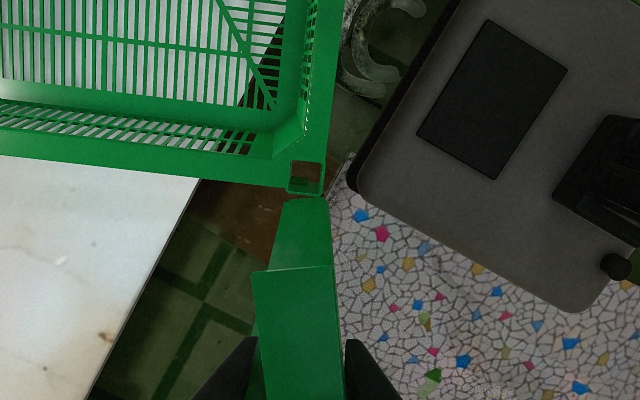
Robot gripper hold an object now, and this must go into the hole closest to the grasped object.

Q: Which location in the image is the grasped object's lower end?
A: (308, 214)

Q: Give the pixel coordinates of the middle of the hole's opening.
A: (305, 177)

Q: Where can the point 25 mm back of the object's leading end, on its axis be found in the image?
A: (307, 230)

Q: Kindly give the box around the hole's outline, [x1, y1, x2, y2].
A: [287, 159, 323, 194]

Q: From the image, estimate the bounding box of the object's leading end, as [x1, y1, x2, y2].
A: [289, 196, 327, 232]

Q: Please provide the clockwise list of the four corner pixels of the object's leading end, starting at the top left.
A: (289, 199), (324, 196), (327, 229), (293, 232)

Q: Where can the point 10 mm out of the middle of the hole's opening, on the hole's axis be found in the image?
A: (304, 181)

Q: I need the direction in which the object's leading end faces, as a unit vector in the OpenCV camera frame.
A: [-0.01, -0.24, 0.97]

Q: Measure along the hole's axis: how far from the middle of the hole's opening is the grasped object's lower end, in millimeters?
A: Unclear from nearly end-on: about 14 to 41 mm. A look from the side would help.

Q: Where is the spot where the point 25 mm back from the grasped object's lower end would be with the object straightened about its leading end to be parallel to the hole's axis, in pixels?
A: (307, 231)

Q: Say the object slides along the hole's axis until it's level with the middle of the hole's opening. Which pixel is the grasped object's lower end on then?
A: (309, 198)

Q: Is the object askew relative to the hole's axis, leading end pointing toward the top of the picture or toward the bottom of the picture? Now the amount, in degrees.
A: 1 degree down

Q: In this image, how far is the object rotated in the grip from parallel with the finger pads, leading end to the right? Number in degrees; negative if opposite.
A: 0

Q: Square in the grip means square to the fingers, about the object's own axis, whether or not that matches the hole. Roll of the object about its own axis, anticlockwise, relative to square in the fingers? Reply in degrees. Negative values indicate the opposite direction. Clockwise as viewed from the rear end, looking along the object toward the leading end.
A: 7

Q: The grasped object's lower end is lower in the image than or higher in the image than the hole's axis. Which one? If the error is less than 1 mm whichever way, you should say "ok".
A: lower

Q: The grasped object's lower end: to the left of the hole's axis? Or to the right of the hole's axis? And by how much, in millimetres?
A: 2 mm right

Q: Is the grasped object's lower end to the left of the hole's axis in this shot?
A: no

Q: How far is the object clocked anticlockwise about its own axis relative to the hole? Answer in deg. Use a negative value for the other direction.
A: 12

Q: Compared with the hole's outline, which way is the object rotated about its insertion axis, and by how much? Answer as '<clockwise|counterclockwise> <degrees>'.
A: counterclockwise 12
